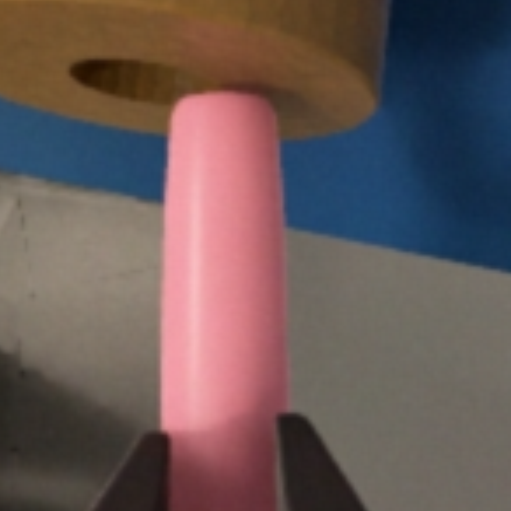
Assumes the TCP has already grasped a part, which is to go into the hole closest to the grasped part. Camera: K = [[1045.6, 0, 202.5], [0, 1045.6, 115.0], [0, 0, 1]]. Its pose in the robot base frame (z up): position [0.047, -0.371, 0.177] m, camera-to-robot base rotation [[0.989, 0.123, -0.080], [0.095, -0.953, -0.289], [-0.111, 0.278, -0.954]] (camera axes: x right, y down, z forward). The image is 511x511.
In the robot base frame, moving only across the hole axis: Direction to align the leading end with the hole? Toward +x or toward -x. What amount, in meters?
0.010 m -x
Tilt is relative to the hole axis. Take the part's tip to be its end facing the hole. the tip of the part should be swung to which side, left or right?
right
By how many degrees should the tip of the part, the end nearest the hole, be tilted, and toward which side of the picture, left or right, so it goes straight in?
8° to the right
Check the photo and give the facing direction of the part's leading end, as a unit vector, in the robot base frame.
[-0.14, 0.86, -0.49]
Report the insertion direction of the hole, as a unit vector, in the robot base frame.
[0.00, 0.86, -0.51]
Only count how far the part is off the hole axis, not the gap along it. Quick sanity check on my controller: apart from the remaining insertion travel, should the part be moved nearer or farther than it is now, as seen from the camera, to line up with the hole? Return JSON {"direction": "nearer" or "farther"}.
{"direction": "farther"}
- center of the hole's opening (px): (145, 83)
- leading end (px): (223, 104)
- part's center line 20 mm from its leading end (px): (224, 283)
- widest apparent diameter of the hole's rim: 158 px
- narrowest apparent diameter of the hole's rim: 40 px
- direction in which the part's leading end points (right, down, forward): [0.00, -0.97, 0.23]
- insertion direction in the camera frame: [0.14, -0.96, 0.24]
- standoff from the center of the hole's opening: 0.003 m
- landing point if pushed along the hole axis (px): (226, 81)
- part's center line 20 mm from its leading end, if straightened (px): (198, 281)
